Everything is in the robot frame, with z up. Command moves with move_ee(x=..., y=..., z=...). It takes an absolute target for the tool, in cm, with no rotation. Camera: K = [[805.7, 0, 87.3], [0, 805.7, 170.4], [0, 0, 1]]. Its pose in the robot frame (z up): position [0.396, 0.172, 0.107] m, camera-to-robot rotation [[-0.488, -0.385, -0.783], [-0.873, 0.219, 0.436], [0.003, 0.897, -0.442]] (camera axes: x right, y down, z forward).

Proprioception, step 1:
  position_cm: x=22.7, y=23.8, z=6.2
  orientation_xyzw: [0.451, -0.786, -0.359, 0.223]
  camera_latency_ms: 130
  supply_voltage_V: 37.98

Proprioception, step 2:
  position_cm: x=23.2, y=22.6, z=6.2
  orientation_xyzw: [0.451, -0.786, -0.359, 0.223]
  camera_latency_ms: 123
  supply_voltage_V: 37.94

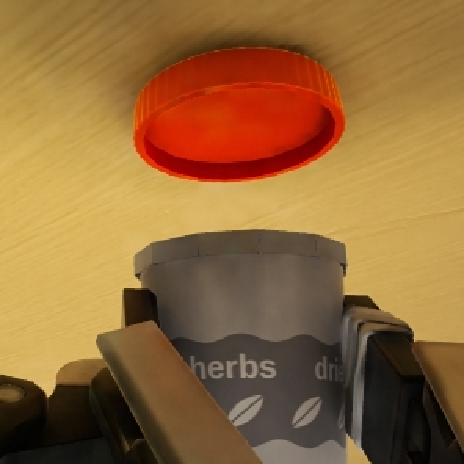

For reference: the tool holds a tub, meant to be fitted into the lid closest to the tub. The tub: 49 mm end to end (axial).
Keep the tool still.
move_ee(x=23.2, y=22.6, z=6.2)
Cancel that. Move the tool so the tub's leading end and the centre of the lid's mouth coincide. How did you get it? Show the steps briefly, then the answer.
Now at x=23.2, y=22.6, z=6.2
Move by x=-1.1, y=0.1, z=-3.4
x: 23.2 - 1.1 = 22.1
y: 22.6 + 0.1 = 22.7
z: 6.2 - 3.4 = 2.8
Answer: move_ee(x=22.1, y=22.7, z=2.8)
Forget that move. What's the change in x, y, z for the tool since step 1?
x=0.5, y=-1.2, z=0.0
